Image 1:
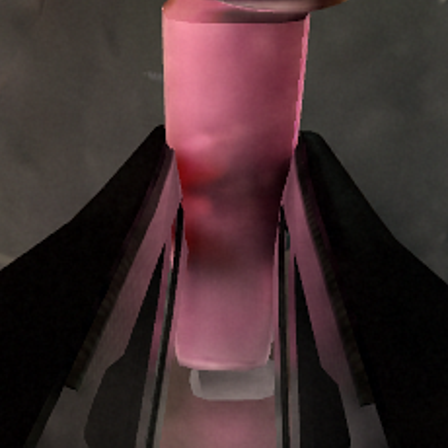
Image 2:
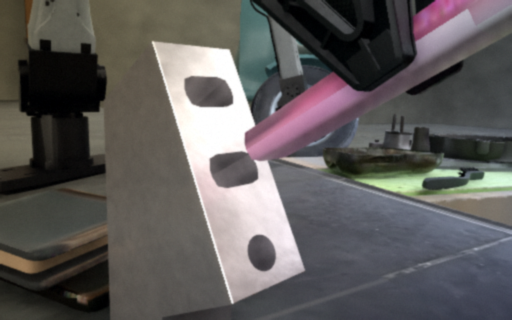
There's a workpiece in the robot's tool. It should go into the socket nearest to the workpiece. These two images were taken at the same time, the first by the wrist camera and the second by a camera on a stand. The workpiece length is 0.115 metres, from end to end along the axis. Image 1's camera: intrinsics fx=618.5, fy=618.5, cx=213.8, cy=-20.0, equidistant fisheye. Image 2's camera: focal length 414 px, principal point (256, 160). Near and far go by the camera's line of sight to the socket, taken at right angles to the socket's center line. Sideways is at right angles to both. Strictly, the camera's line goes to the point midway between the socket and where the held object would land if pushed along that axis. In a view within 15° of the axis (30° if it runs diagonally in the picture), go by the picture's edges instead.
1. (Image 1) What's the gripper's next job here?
Swing the workpiece's back end 4° to the left, pivoting on its leading end. Shift the workpiece 2 mm to the right and 2 mm away from the viewer. Then slide it straight in.
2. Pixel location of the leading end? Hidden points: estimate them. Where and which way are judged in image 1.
(222, 351)
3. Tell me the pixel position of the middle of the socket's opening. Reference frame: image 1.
(234, 378)
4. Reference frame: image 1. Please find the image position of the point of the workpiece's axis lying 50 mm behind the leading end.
(228, 195)
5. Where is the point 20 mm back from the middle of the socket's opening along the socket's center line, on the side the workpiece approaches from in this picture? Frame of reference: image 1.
(231, 337)
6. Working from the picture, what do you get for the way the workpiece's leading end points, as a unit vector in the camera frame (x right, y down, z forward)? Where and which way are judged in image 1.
[-0.01, 0.91, 0.41]
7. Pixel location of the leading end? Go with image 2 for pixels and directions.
(268, 143)
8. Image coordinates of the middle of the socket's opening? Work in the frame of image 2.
(234, 169)
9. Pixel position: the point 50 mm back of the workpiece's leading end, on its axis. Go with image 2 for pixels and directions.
(391, 71)
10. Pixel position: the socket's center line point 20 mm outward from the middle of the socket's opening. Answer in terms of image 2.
(270, 148)
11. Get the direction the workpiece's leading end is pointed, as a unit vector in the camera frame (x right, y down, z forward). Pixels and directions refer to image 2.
[-0.58, 0.33, 0.75]
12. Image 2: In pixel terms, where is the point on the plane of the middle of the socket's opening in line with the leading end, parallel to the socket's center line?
(236, 162)
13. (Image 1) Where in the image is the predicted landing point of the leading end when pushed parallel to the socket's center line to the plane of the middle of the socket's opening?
(226, 386)
